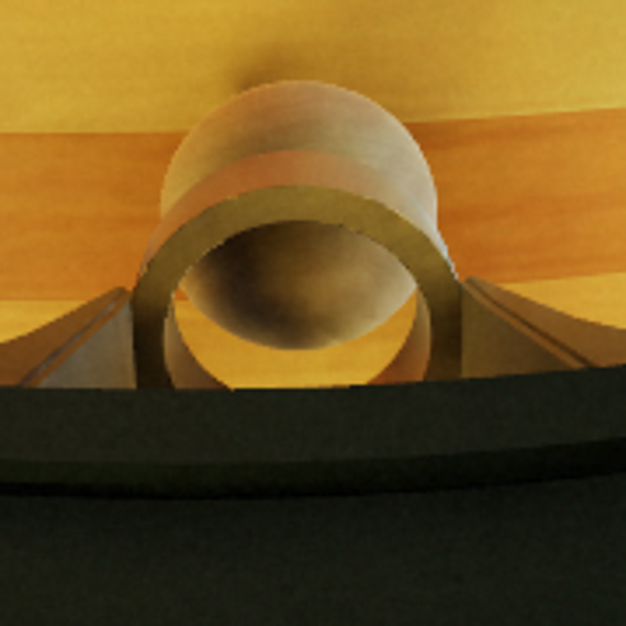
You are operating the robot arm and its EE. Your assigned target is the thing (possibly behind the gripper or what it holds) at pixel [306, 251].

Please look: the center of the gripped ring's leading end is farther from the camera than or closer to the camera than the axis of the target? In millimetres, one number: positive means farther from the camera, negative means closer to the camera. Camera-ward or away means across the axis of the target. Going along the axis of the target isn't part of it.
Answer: 5.1
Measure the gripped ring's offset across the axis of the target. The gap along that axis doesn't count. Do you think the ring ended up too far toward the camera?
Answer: No
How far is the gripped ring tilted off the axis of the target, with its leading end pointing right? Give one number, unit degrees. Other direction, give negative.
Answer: 3
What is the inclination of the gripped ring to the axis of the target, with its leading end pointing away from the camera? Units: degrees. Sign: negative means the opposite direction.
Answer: -4
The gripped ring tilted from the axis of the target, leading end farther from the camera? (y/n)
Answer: no
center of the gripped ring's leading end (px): (295, 297)
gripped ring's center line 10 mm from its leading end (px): (296, 326)
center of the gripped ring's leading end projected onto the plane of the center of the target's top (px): (294, 290)
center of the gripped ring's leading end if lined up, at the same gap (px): (307, 258)
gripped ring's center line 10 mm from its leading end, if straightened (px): (299, 321)
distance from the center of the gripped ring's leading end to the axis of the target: 5.6 mm
